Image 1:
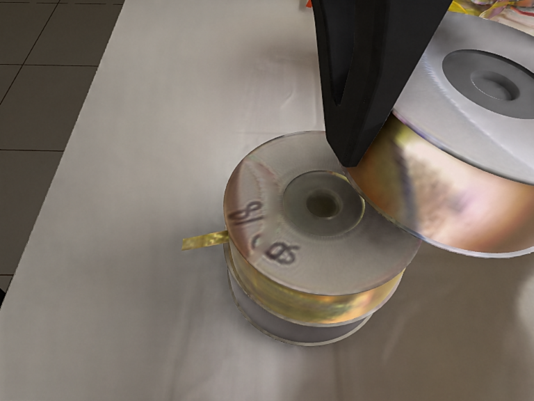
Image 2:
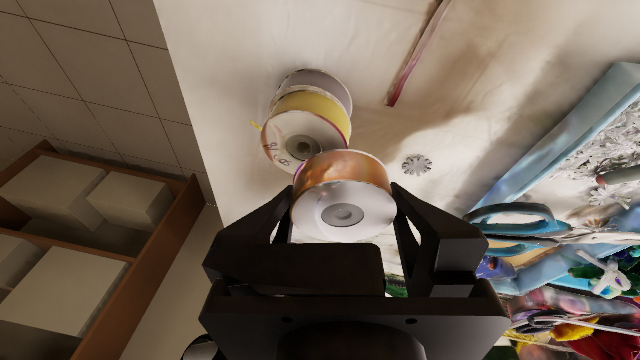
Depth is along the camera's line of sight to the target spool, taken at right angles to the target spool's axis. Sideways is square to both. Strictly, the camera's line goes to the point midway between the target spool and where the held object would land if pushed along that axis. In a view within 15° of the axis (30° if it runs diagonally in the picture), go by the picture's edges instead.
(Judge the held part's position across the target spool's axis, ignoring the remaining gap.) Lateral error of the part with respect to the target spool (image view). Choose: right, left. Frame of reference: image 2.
Right
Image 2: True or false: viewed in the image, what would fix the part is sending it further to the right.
False
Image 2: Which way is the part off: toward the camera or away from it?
Away from the camera, 2.0 mm.
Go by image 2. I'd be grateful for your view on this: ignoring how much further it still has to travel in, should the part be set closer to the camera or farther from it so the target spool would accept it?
closer
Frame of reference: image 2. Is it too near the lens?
No
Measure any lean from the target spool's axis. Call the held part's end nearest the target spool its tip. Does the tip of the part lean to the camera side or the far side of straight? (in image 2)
It leans to the far side, by 3°.
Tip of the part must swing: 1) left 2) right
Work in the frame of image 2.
2
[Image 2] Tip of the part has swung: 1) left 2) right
1
